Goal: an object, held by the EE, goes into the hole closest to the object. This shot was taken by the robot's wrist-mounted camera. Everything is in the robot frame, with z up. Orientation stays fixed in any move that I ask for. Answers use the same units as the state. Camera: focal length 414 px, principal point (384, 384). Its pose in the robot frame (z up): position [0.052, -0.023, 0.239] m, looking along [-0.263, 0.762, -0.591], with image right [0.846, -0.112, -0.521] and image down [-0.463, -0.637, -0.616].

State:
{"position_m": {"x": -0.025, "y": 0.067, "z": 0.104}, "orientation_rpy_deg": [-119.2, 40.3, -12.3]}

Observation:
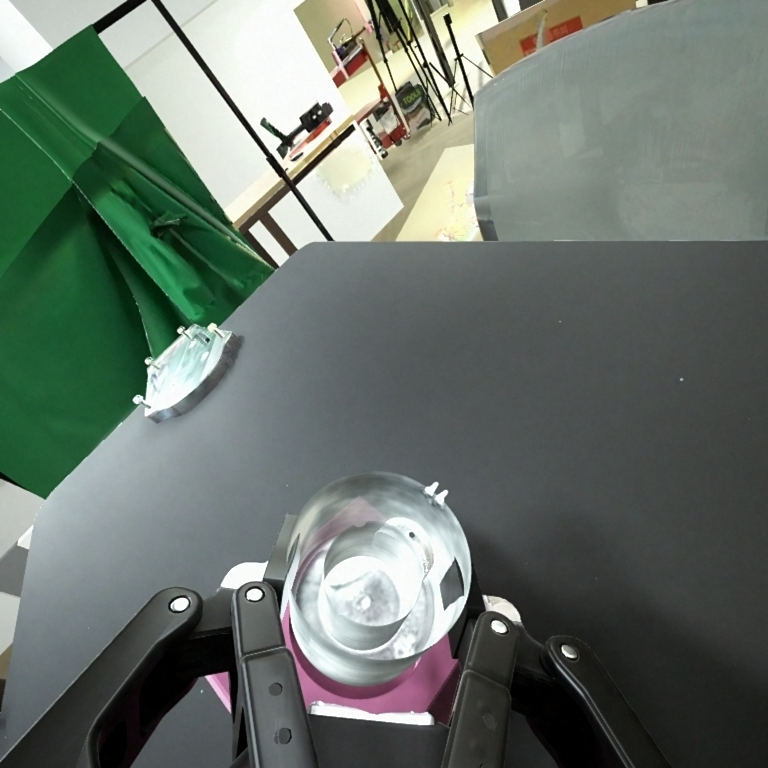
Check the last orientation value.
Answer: [-119.2, 40.3, -12.3]
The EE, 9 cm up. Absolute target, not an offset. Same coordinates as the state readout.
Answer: {"x": -0.025, "y": 0.067, "z": 0.194}
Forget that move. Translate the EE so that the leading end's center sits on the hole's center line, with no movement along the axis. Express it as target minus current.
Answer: {"x": 0.000, "y": 0.000, "z": 0.000}
